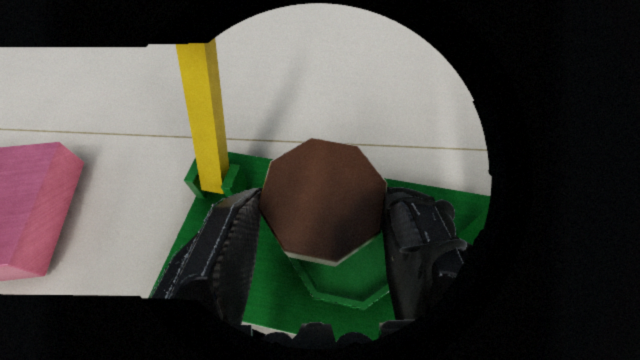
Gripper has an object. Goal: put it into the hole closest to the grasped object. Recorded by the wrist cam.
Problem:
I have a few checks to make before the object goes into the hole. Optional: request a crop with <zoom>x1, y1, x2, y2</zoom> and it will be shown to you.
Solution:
<zoom>150, 80, 430, 360</zoom>
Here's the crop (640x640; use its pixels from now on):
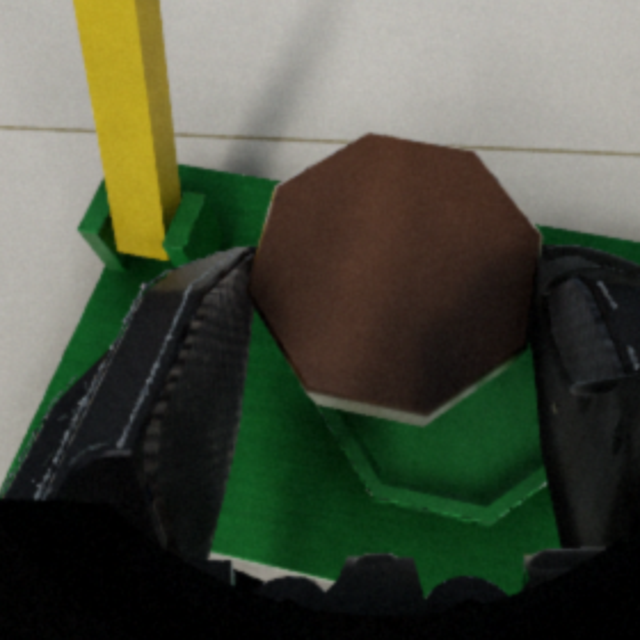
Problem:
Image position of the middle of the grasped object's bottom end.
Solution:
(395, 292)
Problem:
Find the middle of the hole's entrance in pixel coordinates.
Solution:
(454, 373)
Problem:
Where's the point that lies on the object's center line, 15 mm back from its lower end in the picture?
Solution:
(395, 267)
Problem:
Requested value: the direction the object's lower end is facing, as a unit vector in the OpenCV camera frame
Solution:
[0.01, 0.35, 0.94]
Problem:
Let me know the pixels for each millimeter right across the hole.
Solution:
4.9
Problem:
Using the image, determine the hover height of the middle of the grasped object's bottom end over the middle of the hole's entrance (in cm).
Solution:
2.54 cm
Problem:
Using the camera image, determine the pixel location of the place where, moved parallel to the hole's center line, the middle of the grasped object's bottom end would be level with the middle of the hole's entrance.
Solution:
(396, 343)
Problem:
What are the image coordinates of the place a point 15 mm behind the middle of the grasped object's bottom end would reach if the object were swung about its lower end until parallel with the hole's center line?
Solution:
(395, 252)
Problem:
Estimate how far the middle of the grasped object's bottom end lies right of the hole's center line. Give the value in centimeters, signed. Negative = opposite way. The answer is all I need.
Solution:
-1.27
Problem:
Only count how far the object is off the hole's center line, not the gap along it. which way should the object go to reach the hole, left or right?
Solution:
right
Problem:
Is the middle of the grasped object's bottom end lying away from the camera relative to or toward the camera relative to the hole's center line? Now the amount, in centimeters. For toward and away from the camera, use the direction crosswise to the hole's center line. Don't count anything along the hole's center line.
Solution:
away, 0.52 cm
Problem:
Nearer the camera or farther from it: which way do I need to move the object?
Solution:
Nearer the camera.
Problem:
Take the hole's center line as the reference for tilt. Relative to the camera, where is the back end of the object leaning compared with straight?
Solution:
Toward the camera
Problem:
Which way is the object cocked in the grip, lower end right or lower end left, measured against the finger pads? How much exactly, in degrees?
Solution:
left, 0.3°
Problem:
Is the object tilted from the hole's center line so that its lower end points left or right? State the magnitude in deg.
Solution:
left, 1.6°
